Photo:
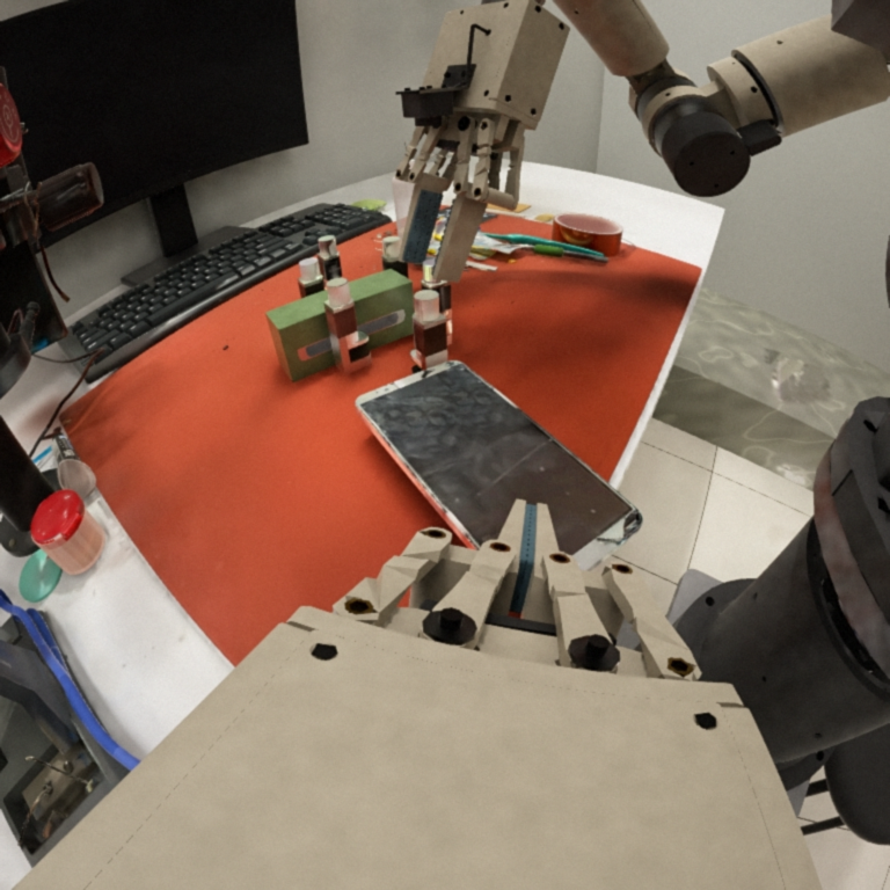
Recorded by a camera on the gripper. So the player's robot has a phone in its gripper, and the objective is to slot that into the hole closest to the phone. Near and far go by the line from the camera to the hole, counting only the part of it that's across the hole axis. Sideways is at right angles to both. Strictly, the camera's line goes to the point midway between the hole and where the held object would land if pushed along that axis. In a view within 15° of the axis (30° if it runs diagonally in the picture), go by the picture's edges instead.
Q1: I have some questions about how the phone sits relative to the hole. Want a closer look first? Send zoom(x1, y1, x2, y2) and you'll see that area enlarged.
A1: zoom(190, 240, 620, 670)
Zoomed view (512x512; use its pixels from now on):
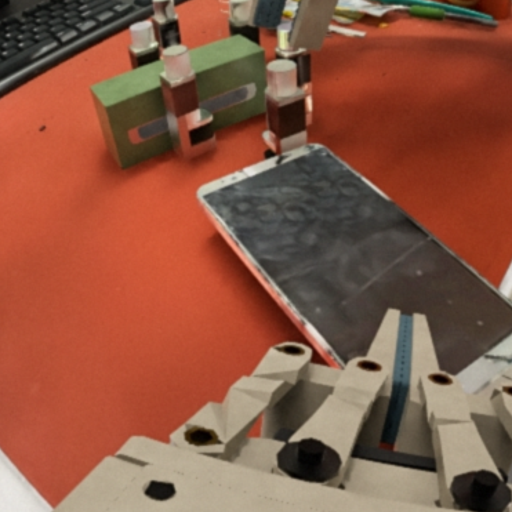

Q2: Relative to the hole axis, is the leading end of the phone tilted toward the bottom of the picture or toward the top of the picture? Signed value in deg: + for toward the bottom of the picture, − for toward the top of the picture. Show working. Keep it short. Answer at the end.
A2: Leading end at x=257, y=168
50 mm back along its center line: x=313, y=222
If it were straight, that would be at x=315, y=221
The difference has a component of 2.5 px toward the bottom of the picture
At about 2.19 px/mm, that's 2.5 / 2.19 = 1.1 mm
Its rear end leans asin(1.1 / 50) = 1° that way, so its leading end points toward the top of the picture
=> -1

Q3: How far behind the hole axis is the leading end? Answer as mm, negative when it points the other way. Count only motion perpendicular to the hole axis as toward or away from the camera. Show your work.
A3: Leading end at x=257, y=168, hole at x=195, y=112
Gap along the axis ≈ 77.9 mm
Pushed straight in, it lands at x=192, y=109
Its miss has a component of 4.0 px toward the viewer
Scale that way ≈ 1.29 px/mm
Offset = 4.0 / 1.29 = 3.1 mm
=> -3.1

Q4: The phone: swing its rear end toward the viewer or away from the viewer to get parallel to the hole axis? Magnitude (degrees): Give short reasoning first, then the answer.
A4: If it were straight, the phone would be seen about 45° from end-on
It's seen about 44° from end-on
Its rear end leans 45 - 44 = 1° toward the viewer, so its leading end points away from the viewer
=> 1 deg away

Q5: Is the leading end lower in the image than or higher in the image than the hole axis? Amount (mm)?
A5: 0.2 mm higher

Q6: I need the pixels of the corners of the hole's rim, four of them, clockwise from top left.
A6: x=137, y=128, x=247, y=85, x=248, y=98, x=140, y=141

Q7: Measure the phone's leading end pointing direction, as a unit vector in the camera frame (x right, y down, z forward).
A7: [-0.56, -0.58, 0.59]
